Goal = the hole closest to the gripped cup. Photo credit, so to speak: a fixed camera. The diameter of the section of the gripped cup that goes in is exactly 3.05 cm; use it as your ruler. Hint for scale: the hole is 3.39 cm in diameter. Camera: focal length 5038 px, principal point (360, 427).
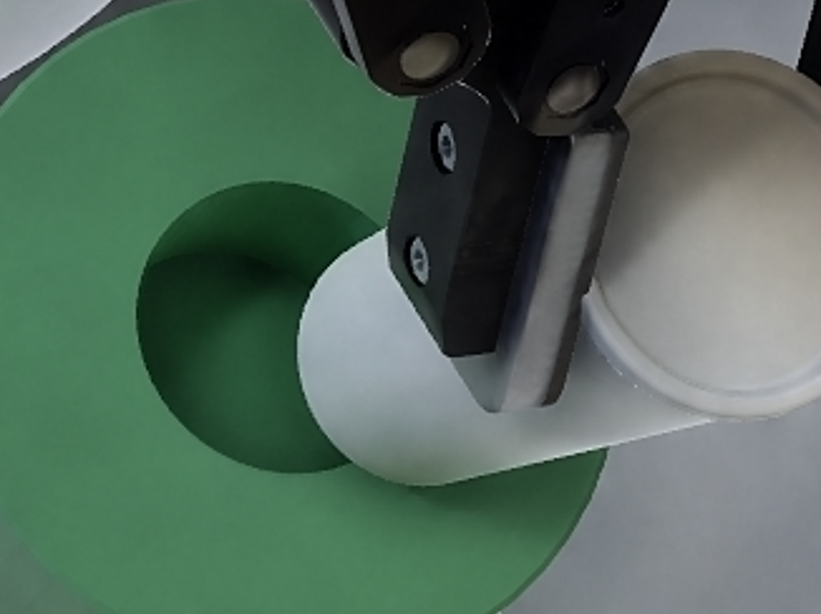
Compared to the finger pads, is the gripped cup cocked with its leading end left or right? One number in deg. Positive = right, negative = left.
-1.0
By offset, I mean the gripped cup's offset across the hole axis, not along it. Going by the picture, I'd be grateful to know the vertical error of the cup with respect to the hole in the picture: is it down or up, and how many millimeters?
Down, 3.6 mm
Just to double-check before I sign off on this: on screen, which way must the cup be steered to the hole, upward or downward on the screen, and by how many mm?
Upward, 3.6 mm
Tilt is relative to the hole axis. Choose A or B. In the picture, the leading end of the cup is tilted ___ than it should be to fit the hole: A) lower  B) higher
B
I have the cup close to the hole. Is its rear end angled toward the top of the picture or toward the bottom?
Bottom
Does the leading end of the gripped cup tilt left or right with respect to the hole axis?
left
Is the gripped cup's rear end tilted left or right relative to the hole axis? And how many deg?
right, 6.4°
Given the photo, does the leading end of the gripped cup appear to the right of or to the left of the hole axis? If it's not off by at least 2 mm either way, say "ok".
right
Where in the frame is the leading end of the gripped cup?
(414, 359)
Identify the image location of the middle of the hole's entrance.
(284, 326)
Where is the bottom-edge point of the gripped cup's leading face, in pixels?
(408, 486)
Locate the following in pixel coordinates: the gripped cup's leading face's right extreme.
(530, 373)
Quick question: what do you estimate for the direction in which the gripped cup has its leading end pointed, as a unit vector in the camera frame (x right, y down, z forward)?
[-0.39, 0.15, 0.91]
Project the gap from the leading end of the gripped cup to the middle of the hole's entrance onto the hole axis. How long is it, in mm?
3.4 mm
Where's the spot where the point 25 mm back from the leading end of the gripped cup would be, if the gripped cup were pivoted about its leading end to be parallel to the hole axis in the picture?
(484, 292)
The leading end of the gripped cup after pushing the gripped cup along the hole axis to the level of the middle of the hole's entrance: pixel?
(404, 368)
